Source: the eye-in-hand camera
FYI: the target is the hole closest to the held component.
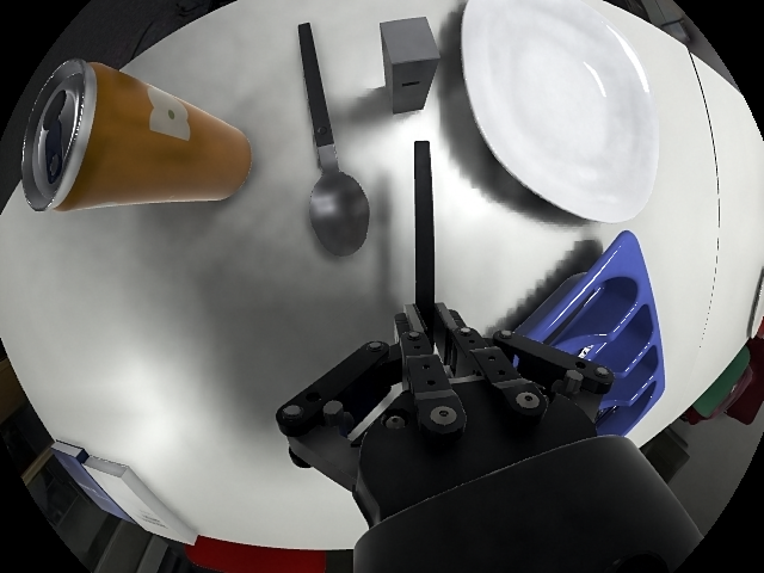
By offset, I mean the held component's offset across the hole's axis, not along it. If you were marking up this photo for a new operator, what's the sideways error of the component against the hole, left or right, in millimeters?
Left, 2.2 mm

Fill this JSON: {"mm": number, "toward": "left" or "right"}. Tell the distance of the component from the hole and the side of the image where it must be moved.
{"mm": 2.2, "toward": "right"}

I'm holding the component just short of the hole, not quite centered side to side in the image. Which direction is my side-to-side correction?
Rightward.

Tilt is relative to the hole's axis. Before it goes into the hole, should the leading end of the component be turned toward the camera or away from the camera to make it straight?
toward

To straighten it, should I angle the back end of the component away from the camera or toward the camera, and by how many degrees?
Away from the camera, 4 degrees

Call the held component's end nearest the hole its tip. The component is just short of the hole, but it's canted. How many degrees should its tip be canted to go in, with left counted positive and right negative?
+10°

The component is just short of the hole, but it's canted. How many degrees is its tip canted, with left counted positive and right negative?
-10°

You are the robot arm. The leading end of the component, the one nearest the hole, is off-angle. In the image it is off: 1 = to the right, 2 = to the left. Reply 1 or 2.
1

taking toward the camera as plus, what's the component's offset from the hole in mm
-6.5 mm
